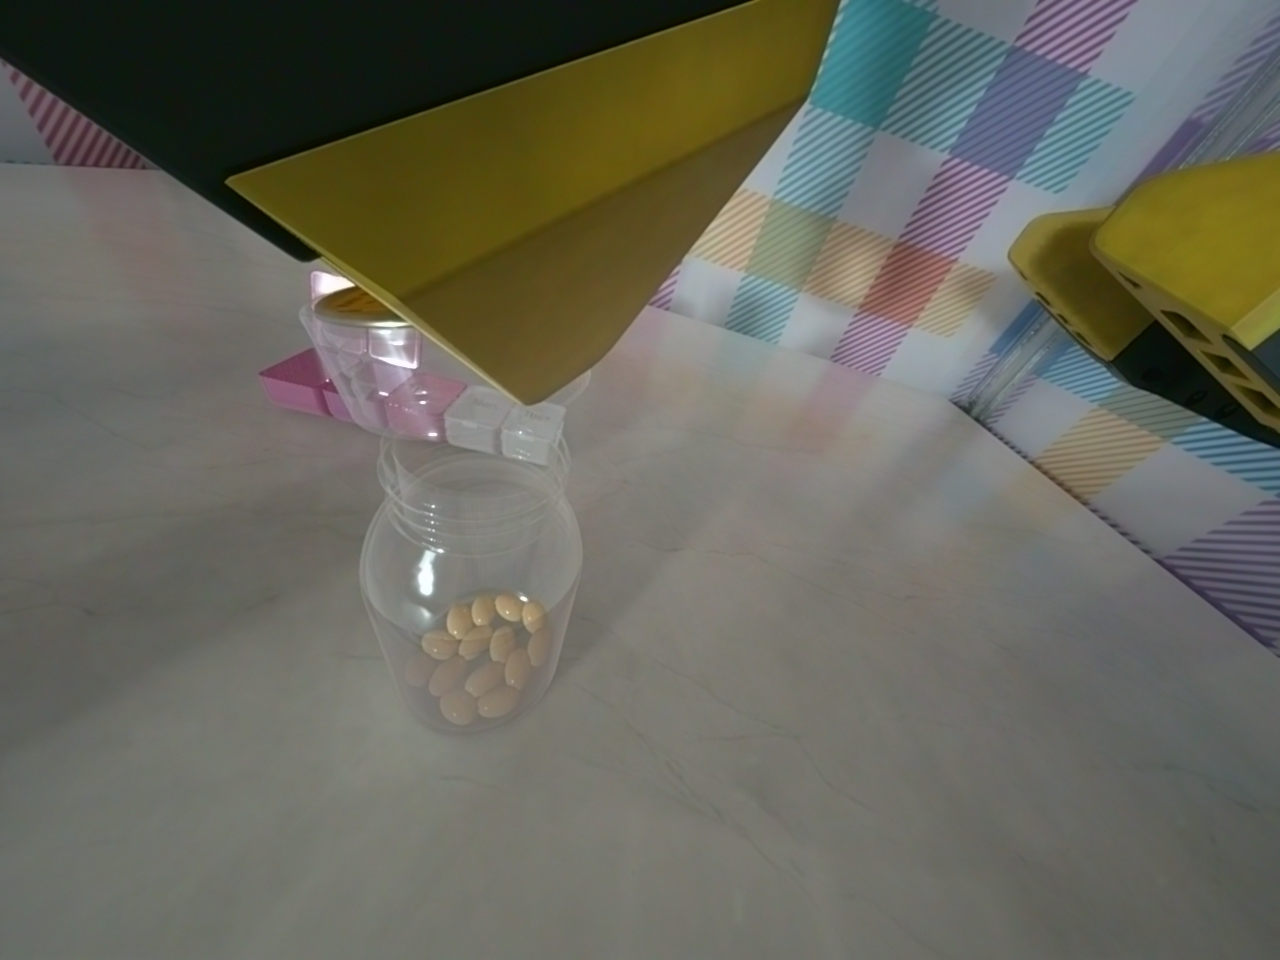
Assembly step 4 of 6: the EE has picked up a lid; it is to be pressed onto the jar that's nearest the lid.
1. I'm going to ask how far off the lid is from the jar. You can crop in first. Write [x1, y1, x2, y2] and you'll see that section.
[210, 210, 580, 580]
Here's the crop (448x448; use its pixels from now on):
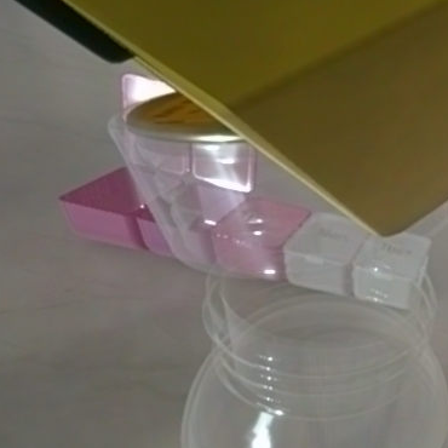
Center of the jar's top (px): (329, 279)
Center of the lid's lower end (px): (326, 209)
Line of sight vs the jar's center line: 54 degrees
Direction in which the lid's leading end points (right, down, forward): [0.02, 0.79, 0.61]
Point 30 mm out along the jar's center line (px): (327, 77)
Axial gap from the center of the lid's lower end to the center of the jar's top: 12.3 mm
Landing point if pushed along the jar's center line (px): (327, 278)

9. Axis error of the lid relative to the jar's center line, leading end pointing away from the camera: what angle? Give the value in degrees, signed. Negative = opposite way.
-6

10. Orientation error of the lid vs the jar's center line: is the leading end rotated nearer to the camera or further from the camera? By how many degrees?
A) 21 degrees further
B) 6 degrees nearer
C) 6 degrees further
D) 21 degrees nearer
B

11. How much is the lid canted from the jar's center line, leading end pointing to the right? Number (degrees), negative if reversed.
+15

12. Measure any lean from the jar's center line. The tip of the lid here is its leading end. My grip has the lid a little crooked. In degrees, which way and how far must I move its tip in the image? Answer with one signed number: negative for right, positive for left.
15°
